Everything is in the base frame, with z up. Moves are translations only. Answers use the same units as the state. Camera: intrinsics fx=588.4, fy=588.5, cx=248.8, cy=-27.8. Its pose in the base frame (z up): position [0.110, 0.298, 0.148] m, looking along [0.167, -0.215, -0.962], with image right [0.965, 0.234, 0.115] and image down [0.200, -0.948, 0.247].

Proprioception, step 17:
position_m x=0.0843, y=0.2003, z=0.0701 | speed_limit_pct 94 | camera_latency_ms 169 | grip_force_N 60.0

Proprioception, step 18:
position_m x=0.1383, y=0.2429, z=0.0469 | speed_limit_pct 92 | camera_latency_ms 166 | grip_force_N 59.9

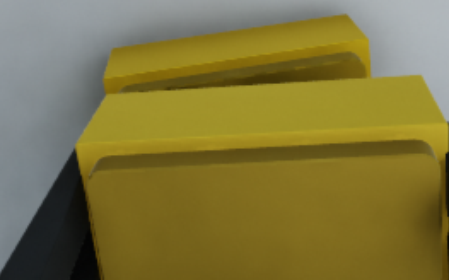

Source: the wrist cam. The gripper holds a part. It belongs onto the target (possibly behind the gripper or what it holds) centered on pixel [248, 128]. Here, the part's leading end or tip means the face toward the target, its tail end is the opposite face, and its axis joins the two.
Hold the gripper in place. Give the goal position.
x=0.1383, y=0.2429, z=0.0469
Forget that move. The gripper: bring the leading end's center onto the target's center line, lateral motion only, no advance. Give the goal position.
x=0.1369, y=0.2395, z=0.0469
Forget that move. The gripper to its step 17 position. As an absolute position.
x=0.0843, y=0.2003, z=0.0701
